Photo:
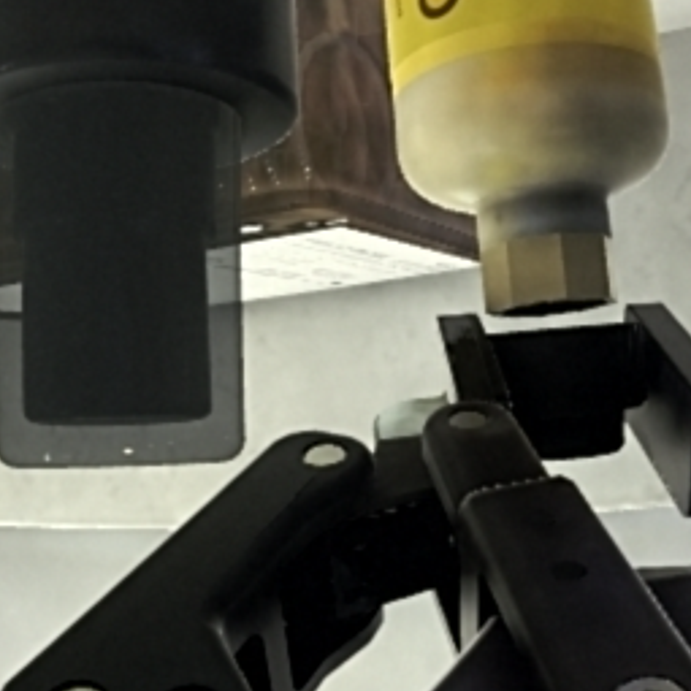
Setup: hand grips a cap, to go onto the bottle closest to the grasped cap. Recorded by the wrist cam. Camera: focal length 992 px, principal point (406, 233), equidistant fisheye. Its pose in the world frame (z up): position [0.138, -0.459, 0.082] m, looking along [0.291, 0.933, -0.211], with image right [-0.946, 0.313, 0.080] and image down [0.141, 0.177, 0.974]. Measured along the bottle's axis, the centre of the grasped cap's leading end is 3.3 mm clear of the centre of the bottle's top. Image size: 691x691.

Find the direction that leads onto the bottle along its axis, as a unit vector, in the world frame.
[0.00, 0.00, -1.00]

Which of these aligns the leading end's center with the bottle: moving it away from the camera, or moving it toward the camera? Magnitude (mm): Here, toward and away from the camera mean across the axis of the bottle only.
Hard to tell from this view: probably between 4.0 mm toward and 11.0 mm away. I'd look again from closer, or from another side.

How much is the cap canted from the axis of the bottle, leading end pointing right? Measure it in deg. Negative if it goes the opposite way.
1

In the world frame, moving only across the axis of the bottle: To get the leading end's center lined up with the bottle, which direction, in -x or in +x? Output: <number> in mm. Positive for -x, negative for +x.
-0.6

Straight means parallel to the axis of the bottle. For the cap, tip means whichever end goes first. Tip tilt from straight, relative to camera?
5° toward the camera.

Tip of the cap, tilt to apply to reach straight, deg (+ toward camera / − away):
-5°

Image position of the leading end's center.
(558, 328)

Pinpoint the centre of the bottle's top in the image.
(552, 308)

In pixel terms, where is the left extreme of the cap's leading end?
(475, 335)

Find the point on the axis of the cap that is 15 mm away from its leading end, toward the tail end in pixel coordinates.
(565, 420)

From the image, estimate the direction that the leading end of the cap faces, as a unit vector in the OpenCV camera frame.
[-0.07, -0.99, 0.12]

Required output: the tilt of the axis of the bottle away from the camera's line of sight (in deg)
83 deg

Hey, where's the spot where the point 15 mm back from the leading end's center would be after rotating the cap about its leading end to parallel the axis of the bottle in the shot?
(567, 420)

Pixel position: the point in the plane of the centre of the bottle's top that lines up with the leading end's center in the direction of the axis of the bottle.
(556, 308)
